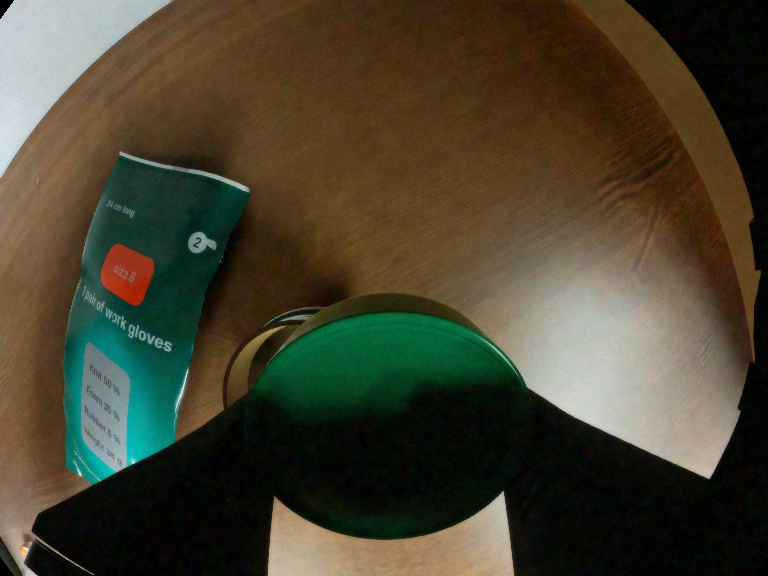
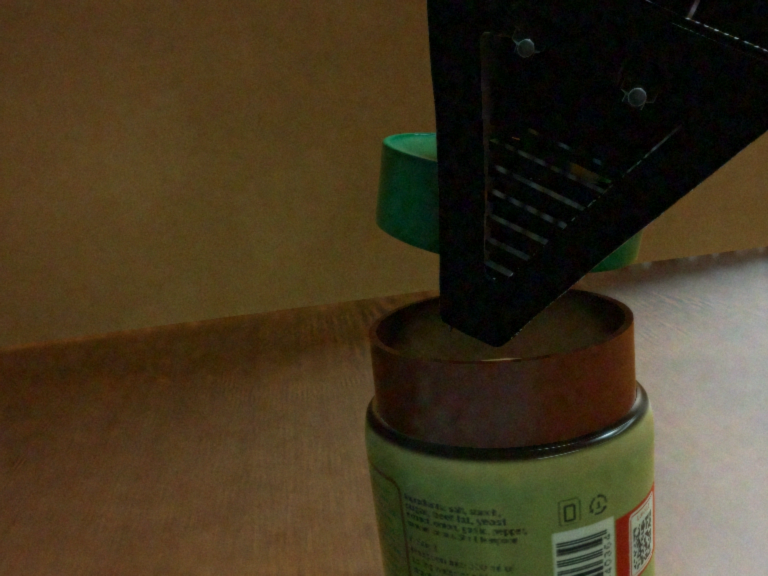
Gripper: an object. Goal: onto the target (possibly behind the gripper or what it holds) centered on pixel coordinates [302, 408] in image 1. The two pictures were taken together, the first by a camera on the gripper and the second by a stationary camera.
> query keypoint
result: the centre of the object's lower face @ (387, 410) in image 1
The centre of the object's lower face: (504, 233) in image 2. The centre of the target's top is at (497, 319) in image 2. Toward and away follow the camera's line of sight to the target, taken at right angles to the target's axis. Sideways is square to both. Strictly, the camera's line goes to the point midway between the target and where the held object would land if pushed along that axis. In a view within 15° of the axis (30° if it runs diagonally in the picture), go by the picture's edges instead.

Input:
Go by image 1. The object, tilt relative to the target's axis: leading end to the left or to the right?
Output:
Left
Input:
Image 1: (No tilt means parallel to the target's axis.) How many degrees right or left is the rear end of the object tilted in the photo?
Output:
5° right.
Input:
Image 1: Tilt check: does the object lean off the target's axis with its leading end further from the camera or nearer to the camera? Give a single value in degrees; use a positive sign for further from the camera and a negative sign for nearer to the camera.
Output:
-12
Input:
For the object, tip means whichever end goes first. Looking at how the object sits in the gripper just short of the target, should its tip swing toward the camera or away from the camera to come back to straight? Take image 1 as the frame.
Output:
Its tip should swing 12° away from the camera.
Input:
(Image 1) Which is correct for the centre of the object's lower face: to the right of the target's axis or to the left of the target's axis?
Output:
Right
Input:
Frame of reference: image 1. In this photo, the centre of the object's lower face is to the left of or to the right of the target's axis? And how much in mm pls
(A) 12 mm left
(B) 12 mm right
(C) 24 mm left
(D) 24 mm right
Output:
D
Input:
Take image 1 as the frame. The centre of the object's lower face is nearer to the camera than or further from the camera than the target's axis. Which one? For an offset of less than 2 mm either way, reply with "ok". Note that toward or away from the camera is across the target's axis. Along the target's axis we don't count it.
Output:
Nearer
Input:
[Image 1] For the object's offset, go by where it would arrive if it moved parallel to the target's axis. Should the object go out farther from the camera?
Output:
Yes
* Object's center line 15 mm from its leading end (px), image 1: (389, 443)
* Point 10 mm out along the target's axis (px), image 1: (294, 418)
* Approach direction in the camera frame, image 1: [0.00, 0.04, 1.00]
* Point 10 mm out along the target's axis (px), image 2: (494, 276)
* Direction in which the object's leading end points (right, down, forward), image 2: [-0.11, 0.95, 0.31]
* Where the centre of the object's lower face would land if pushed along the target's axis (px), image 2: (507, 288)
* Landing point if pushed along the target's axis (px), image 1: (387, 395)
